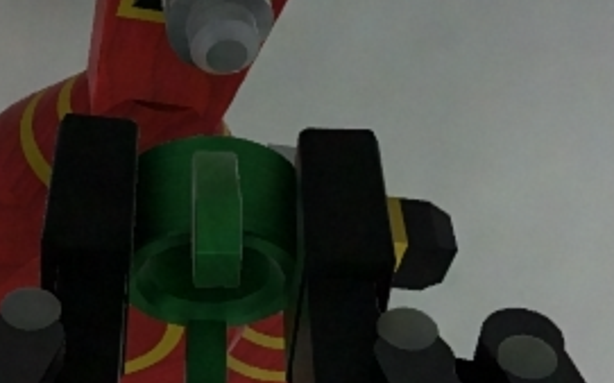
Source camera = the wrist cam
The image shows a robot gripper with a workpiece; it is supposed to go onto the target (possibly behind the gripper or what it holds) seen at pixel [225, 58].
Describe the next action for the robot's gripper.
Swing the workpiece's rear end 6 degrees right and 10 degrees towards the camera, pivoting on its leading end. Shift the workpiece 3.1 mm right and 6.8 mm towards the camera. Then push it straight on.
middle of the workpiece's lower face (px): (209, 186)
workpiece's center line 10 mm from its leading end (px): (210, 273)
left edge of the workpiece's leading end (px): (118, 190)
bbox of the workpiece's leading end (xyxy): [118, 131, 302, 236]
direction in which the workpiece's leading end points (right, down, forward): [0.02, -0.82, 0.57]
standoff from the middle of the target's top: 10.7 mm
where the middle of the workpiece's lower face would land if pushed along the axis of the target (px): (200, 112)
